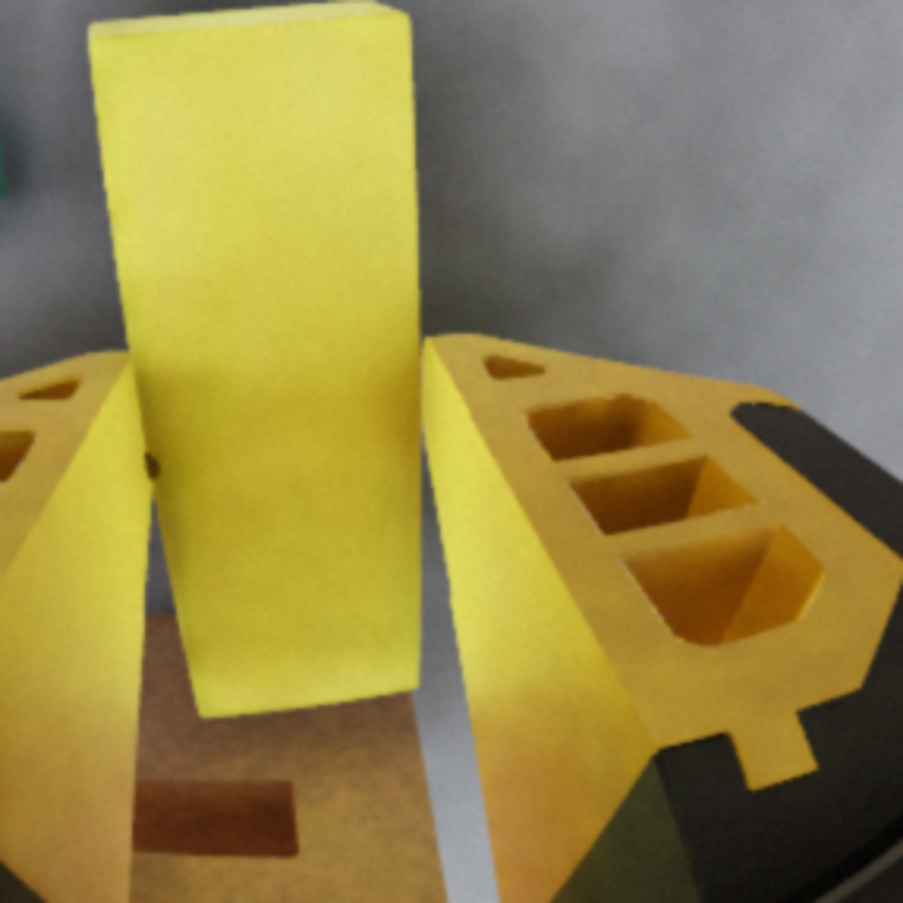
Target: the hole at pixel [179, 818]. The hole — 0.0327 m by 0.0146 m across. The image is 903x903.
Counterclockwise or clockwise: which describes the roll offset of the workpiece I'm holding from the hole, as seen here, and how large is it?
Counterclockwise, 8.9°.
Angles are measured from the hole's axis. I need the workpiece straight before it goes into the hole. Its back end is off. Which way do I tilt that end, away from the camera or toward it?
Away from the camera.
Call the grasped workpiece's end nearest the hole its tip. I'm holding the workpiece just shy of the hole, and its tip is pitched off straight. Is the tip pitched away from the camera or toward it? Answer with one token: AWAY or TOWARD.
AWAY
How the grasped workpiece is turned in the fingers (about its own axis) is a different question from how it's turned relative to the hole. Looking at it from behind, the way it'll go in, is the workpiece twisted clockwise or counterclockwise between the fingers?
counterclockwise
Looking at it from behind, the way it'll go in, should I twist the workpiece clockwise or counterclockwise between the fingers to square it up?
clockwise
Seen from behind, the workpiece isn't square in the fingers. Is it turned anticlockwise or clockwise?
anticlockwise
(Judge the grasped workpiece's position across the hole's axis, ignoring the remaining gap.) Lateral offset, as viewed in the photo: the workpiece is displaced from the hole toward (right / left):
Right
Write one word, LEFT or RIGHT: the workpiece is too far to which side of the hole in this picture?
RIGHT
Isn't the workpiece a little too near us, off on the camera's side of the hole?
No
